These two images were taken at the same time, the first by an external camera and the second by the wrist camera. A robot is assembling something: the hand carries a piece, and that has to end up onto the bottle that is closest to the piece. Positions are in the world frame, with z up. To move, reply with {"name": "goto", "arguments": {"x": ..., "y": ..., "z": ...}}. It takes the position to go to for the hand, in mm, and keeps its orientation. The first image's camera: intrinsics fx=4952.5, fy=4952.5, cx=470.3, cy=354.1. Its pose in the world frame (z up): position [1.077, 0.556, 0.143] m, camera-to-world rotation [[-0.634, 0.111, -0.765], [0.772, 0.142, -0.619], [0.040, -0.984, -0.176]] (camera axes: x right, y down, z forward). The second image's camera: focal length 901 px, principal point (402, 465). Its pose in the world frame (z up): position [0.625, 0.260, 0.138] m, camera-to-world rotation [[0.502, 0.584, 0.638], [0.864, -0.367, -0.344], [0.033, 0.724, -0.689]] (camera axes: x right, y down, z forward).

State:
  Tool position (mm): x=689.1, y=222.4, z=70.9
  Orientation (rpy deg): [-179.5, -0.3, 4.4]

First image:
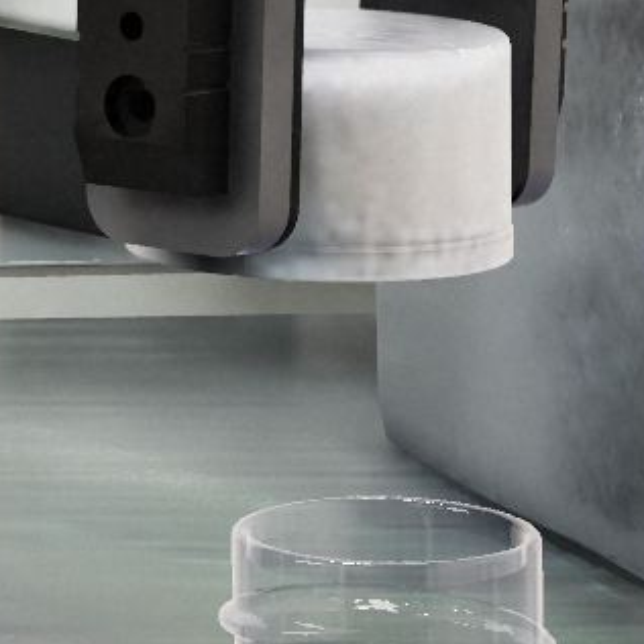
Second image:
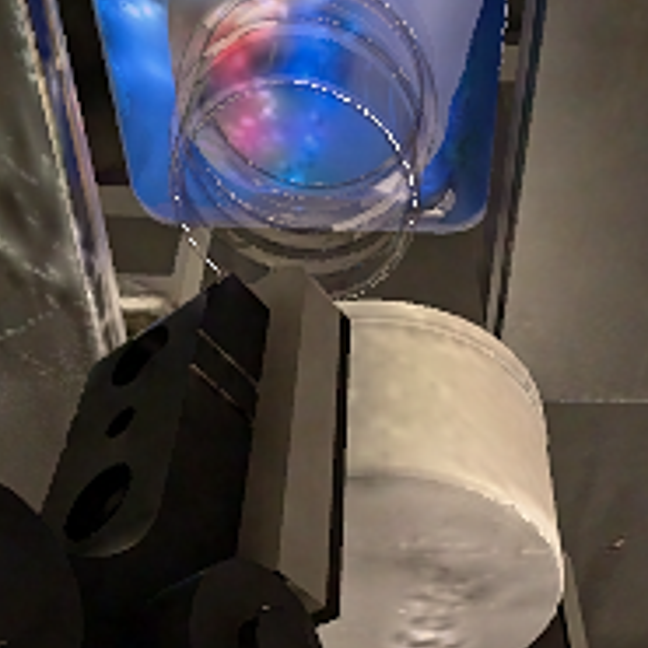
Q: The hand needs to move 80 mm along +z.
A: {"name": "goto", "arguments": {"x": 689.1, "y": 222.4, "z": 150.9}}
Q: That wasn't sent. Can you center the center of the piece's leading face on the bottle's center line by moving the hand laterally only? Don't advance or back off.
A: {"name": "goto", "arguments": {"x": 674.0, "y": 220.6, "z": 70.9}}
